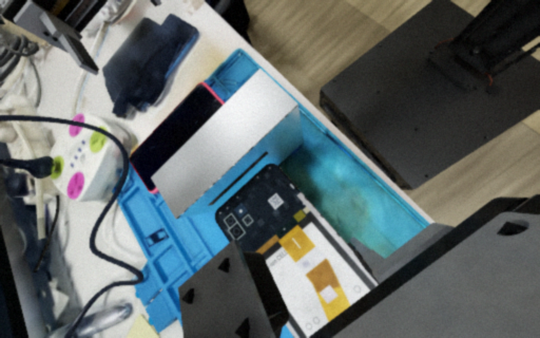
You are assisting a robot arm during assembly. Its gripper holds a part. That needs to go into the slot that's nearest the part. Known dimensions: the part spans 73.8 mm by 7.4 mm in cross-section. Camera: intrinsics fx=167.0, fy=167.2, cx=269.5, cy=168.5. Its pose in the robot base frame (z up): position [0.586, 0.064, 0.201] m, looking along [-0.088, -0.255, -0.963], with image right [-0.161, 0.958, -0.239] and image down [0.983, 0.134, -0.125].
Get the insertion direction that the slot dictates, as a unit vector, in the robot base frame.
[-0.64, -0.77, 0.00]
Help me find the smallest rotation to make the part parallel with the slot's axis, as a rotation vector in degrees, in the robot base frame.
[0, 0, 0]
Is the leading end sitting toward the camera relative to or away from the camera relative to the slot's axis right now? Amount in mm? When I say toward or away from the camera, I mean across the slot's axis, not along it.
Can't tell exactly from this view: somewhere between 11.0 mm toward and 2.0 mm away. I'd look again from closer, or from another side.
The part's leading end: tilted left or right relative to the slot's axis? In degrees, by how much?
Right, 0.1°
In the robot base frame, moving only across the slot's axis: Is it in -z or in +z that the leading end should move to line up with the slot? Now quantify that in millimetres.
Hard to tell from this view: probably between 9.0 mm -z and 1.0 mm +z. A closer look or another angle would help.
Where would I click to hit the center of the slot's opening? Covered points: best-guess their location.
(238,179)
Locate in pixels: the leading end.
(242,187)
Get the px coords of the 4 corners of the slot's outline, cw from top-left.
(207,205), (266,150), (268,153), (212,205)
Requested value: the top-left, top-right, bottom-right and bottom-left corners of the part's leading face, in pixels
(214,212), (268,162), (270,163), (218,211)
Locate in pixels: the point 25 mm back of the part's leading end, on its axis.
(259,210)
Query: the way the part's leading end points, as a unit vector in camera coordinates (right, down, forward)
[-0.63, -0.73, 0.25]
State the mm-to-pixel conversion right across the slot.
1.1
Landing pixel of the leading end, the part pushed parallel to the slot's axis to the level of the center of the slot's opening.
(235,179)
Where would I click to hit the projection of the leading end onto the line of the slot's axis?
(244,187)
